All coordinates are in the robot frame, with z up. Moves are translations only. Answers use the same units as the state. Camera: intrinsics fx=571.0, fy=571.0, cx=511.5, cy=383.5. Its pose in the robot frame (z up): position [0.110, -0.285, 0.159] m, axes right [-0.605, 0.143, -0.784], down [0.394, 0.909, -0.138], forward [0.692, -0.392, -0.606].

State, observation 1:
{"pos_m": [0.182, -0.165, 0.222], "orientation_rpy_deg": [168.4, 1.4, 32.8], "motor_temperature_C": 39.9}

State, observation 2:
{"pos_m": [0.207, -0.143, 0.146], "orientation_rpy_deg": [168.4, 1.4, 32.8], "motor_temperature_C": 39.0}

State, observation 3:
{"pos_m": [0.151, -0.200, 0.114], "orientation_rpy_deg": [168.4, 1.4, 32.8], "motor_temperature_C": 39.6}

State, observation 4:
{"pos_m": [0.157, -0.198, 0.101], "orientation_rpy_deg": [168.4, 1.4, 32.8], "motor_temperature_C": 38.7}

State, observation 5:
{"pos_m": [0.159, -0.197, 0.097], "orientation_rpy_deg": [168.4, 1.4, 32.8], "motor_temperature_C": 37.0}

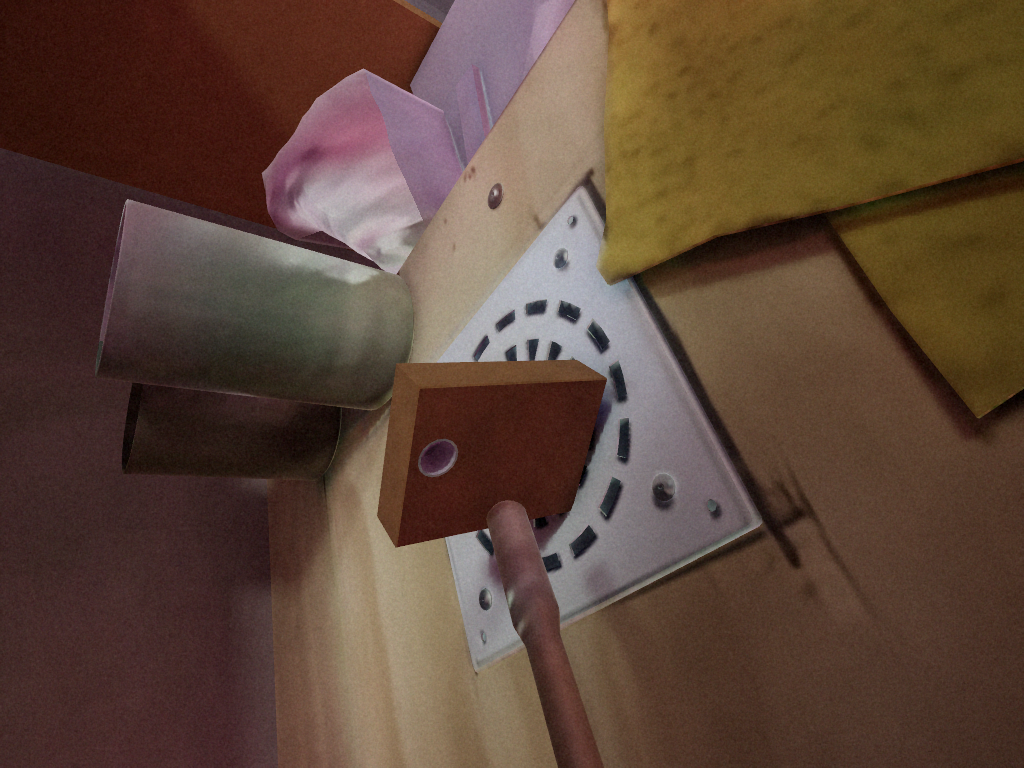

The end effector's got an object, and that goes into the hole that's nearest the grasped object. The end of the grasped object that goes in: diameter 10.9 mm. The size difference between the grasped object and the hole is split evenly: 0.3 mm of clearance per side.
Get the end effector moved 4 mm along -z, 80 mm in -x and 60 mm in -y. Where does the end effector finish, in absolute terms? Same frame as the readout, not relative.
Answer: [0.079, -0.257, 0.093]
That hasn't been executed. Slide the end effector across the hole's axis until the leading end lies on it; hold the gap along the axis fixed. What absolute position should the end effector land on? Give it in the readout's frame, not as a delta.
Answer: [0.159, -0.197, 0.105]
